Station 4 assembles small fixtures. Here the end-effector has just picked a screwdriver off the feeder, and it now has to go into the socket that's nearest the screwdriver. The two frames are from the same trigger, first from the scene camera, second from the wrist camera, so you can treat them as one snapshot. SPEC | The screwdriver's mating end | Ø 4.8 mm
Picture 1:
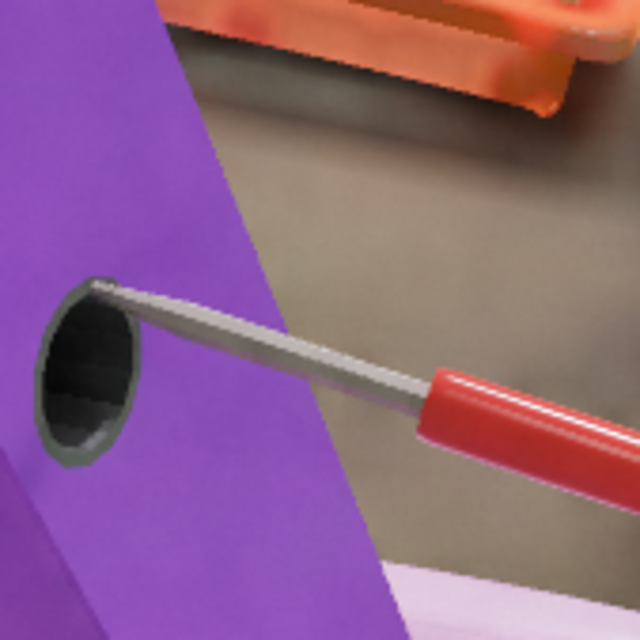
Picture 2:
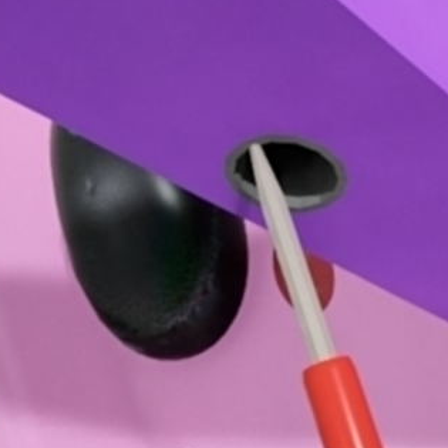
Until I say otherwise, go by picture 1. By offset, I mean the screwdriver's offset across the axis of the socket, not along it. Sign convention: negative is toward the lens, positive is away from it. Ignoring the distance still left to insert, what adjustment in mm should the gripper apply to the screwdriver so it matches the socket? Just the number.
3

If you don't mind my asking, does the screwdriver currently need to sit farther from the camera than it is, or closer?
farther

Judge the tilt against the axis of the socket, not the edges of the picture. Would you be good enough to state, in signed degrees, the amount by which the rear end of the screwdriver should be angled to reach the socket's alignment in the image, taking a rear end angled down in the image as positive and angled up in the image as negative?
-9°

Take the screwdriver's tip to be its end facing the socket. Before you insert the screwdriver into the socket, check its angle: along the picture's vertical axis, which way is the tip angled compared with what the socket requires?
Up

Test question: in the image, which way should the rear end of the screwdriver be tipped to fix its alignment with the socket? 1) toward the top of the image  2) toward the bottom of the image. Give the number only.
1

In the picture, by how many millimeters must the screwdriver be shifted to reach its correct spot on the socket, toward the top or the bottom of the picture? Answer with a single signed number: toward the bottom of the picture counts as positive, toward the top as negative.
+5 mm

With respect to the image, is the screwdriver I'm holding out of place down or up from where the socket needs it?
up

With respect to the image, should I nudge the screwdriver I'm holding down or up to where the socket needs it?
down

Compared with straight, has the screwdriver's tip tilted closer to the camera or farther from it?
Closer to the camera.
